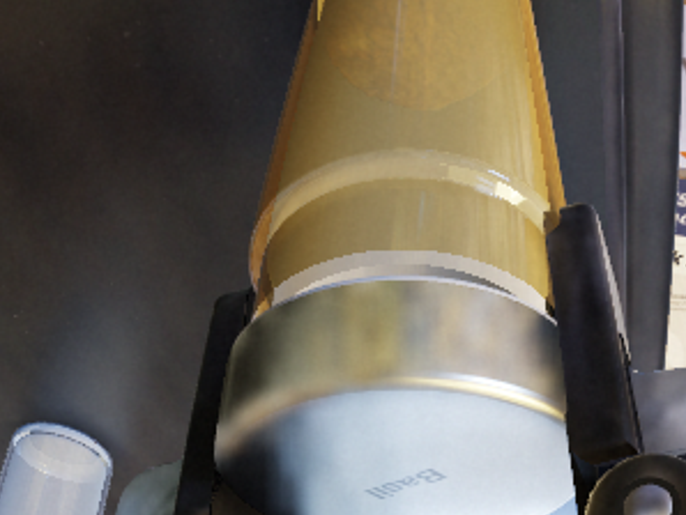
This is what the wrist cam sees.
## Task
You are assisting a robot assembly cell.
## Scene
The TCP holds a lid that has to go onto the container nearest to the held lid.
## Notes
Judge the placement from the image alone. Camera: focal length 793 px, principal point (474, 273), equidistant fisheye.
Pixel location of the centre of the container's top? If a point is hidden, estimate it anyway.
(409, 290)

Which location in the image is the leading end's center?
(404, 387)

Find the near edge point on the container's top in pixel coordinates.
(414, 167)

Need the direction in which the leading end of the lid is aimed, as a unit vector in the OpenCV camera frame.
[-0.05, -0.77, 0.64]

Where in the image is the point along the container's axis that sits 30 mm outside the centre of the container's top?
(404, 498)

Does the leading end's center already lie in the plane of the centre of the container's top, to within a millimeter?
no

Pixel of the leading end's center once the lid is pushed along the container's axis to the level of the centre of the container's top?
(407, 308)

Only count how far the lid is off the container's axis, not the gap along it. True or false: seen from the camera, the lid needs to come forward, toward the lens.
True

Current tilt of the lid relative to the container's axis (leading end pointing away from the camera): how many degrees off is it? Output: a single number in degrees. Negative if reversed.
-2

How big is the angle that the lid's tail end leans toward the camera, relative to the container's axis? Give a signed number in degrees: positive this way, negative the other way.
-2
